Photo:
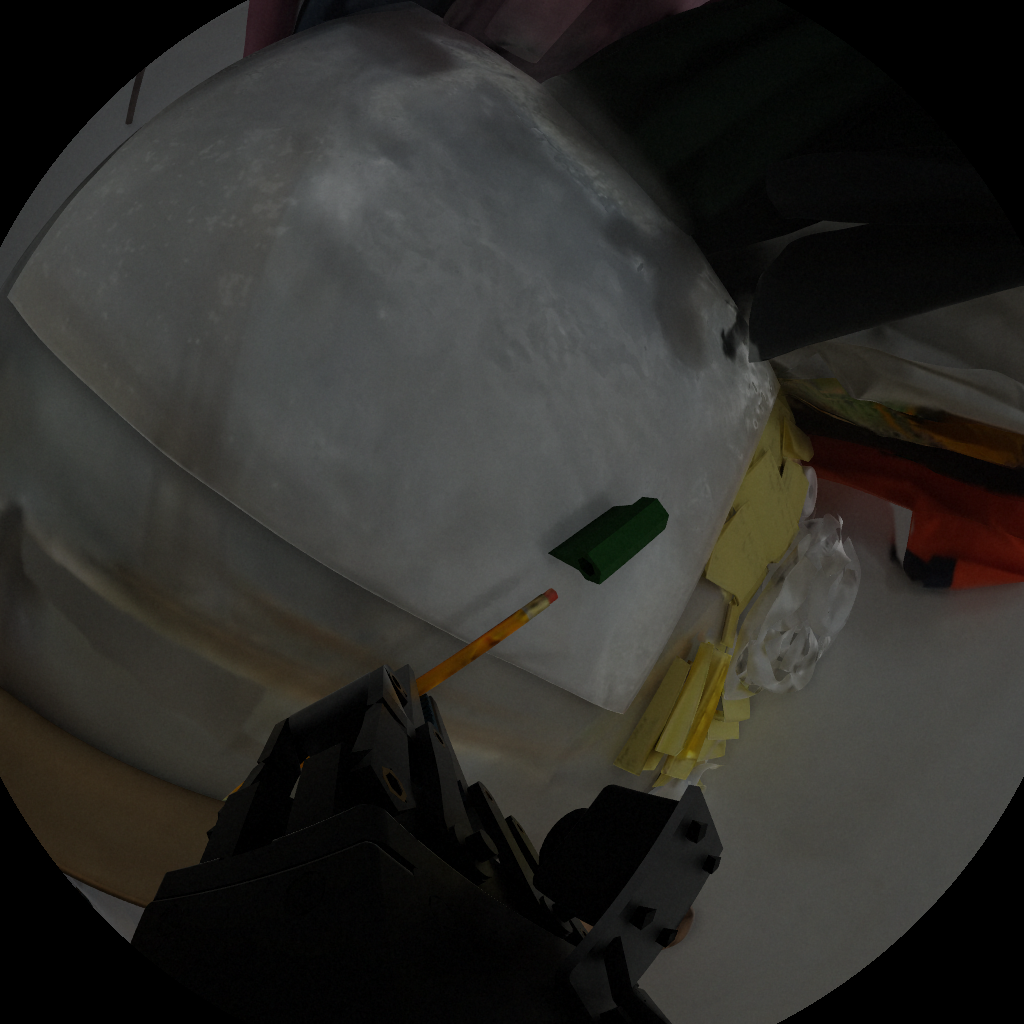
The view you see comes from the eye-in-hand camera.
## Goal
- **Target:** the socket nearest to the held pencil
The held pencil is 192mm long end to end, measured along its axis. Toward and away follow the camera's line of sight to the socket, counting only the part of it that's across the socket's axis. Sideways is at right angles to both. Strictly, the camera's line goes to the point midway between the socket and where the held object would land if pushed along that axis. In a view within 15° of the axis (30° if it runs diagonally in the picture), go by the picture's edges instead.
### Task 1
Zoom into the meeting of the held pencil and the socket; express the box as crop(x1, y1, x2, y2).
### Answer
crop(510, 530, 630, 650)
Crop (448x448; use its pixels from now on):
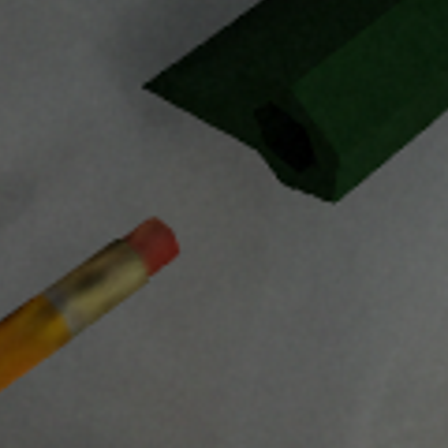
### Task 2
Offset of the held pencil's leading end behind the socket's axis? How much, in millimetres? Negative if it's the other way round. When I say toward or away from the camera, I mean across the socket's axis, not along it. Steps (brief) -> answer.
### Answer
Leading end at (167, 233), socket at (285, 138)
Gap along the axis ≈ 18.5 mm
Pushed straight in, it lands at (271, 153)
Its miss has a component of 20.3 px away from the viewer
Scale that way ≈ 3.32 px/mm
Offset = 20.3 / 3.32 = 6.1 mm
Answer: 6.1
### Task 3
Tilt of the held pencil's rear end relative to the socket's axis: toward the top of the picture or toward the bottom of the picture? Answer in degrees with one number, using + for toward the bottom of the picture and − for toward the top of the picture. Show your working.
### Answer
Leading end at (167, 233)
20 mm back along its center line: (45, 322)
If it were straight, that would be at (45, 324)
The difference has a component of 1.1 px toward the top of the picture
At about 8.05 px/mm, that's 1.1 / 8.05 = 0.1 mm
Its rear end leans asin(0.1 / 20) = 0° that way
Answer: 0
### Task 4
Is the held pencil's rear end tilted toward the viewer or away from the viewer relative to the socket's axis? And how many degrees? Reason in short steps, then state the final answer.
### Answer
If it were straight, the held pencil would be seen about 70° from end-on
It's seen about 69° from end-on
Its rear end leans 70 - 69 = 1° toward the viewer, so its leading end points away from the viewer
Answer: toward, 1 degree
